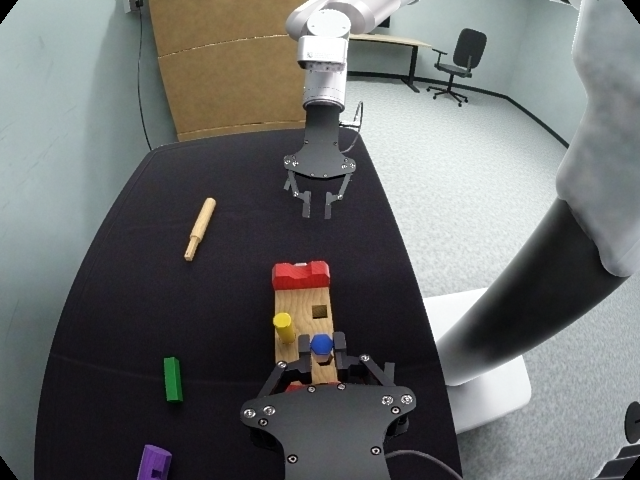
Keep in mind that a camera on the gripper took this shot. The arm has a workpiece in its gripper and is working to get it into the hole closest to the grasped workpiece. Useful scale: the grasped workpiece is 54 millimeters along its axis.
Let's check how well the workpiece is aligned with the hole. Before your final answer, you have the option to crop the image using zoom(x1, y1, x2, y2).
zoom(270, 300, 370, 400)
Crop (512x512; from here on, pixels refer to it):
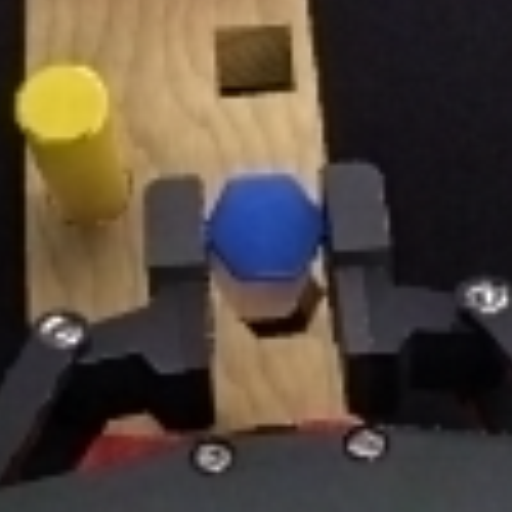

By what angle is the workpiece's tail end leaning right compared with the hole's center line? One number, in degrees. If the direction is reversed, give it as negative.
1

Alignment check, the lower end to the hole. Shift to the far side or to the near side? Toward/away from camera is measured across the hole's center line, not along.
far side

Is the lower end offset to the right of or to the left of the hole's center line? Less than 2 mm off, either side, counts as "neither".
left

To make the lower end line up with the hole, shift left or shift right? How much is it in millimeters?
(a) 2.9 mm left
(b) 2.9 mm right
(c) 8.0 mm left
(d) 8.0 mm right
b

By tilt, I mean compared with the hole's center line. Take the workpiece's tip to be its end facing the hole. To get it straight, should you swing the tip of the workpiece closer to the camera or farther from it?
closer

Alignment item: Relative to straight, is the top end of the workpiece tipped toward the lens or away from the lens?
The top end is tipped 9° toward the lens.

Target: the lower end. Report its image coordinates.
(261, 277)

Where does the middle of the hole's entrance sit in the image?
(277, 297)

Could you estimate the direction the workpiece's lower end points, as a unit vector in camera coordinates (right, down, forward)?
[0.00, 0.53, 0.85]

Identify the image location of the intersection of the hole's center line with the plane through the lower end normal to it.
(279, 266)

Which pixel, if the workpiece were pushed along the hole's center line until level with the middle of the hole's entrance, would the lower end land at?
(260, 307)
